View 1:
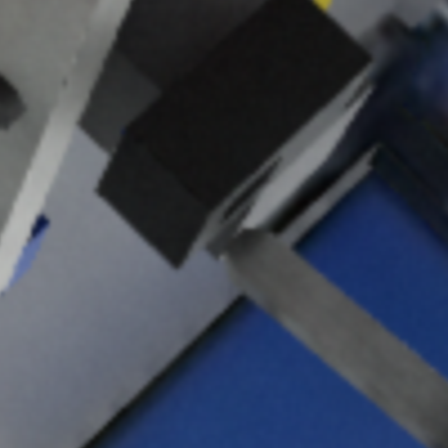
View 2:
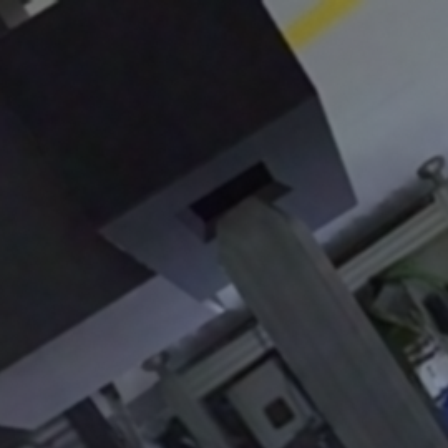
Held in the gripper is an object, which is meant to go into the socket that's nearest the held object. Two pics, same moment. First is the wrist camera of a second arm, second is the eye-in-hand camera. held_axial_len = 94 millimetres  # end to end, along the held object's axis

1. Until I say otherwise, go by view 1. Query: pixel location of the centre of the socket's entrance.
[250, 190]
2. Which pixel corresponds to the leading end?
[232, 241]
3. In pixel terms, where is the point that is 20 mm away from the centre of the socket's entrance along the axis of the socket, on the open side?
[336, 272]
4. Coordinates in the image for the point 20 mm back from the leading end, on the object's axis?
[324, 318]
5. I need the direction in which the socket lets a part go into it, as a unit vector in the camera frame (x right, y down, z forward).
[-0.73, -0.68, 0.11]
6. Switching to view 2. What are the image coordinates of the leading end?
[241, 210]
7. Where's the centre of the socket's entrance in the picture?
[237, 200]
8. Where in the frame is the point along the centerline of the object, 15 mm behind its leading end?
[321, 329]
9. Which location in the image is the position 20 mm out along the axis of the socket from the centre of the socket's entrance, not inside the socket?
[332, 348]
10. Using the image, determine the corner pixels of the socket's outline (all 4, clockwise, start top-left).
[178, 213], [270, 156], [289, 189], [207, 240]
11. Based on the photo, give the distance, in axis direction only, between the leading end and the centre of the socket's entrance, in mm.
4.1
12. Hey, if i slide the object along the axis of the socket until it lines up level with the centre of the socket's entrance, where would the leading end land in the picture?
[218, 176]
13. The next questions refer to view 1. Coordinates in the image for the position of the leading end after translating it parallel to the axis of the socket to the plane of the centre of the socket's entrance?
[214, 224]
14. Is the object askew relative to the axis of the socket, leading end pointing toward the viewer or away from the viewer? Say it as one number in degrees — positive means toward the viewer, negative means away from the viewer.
1
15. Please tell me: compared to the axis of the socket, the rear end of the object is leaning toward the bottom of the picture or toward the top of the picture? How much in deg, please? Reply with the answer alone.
4° up
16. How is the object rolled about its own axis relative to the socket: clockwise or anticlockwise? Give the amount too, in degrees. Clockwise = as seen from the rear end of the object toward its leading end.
12° anticlockwise
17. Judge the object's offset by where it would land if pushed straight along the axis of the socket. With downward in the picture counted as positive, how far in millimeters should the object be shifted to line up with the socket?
-8.3 mm
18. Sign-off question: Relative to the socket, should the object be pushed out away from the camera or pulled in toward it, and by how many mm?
Out away from the camera, 3.8 mm
